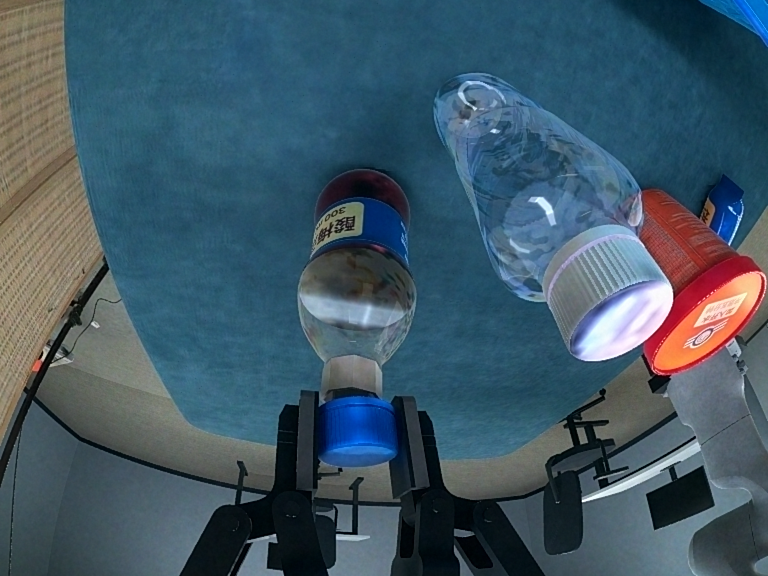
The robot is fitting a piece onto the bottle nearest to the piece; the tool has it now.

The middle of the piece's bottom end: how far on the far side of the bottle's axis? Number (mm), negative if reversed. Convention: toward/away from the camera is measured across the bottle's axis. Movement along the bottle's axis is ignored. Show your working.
Leading end at (354, 414), bottle at (350, 401)
Gap along the axis ≈ 7.0 mm
Pushed straight on, it lands at (355, 398)
Its miss has a component of 3.6 px closer to the camera
Scale that way ≈ 1.1 px/mm
Offset = 3.6 / 1.1 = 3.3 mm
=> -3.3
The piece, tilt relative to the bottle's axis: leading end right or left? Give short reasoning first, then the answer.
Leading end at (354, 414)
10 mm back along its center line: (356, 437)
If it were straight, that would be at (353, 438)
The difference has a component of 2.5 px right
At about 2.71 px/mm, that's 2.5 / 2.71 = 0.9 mm
Its back end leans asin(0.9 / 10) = 5° that way, so its leading end points left
=> Left
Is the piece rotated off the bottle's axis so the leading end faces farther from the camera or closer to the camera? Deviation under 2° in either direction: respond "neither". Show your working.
Leading end at (354, 414)
10 mm back along its center line: (356, 437)
If it were straight, that would be at (353, 438)
The difference has a component of 0.1 px closer to the camera
At about 0.9 px/mm, that's 0.1 / 0.9 = 0.1 mm
Its back end leans asin(0.1 / 10) = 1° that way, so its leading end points farther from the camera
=> neither
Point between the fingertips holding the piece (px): (354, 418)
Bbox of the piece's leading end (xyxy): [314, 395, 394, 428]
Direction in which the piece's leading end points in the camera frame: [-0.10, -0.70, 0.71]
